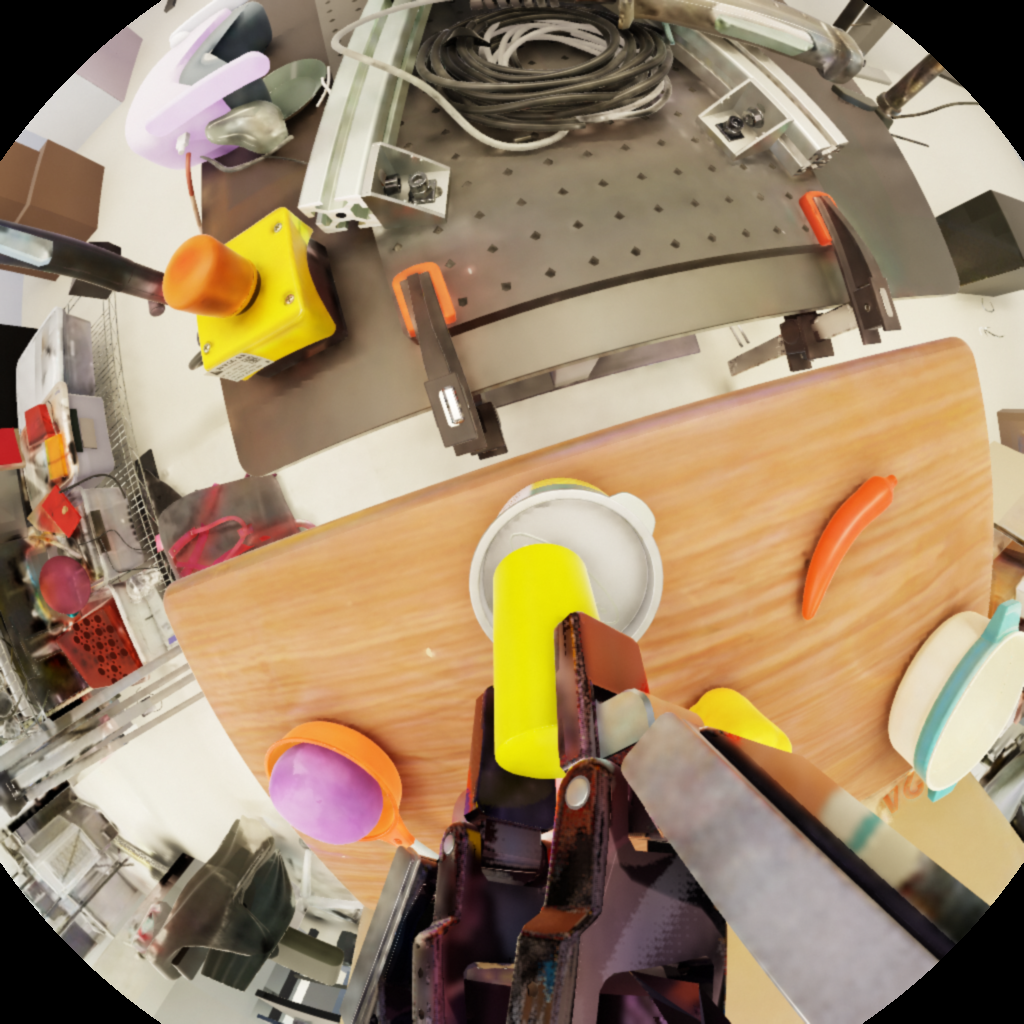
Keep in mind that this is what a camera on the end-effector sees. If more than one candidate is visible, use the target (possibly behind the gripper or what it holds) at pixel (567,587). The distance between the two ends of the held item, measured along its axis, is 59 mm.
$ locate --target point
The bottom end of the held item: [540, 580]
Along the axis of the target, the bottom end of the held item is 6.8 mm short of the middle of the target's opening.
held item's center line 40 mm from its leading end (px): [553, 686]
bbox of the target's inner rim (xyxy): [479, 499, 653, 665]
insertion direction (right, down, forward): [0.07, -0.16, 0.99]
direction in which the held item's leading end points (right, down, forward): [-0.03, -0.54, 0.84]
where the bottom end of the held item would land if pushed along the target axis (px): [540, 573]
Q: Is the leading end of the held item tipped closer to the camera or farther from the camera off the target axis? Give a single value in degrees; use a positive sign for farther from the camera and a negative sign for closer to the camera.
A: -24.1
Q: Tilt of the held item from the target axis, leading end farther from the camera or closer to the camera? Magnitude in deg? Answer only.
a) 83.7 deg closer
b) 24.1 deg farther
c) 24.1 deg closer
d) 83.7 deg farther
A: c
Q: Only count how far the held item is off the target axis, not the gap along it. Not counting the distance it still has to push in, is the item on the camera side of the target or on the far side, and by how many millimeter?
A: On the camera side, 5.7 mm.
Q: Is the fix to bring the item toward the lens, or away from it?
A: Away from the lens, 5.7 mm.
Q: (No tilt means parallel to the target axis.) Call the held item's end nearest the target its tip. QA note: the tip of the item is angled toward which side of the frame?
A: Left
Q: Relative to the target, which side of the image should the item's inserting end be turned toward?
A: Right
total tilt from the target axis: 24.3 deg
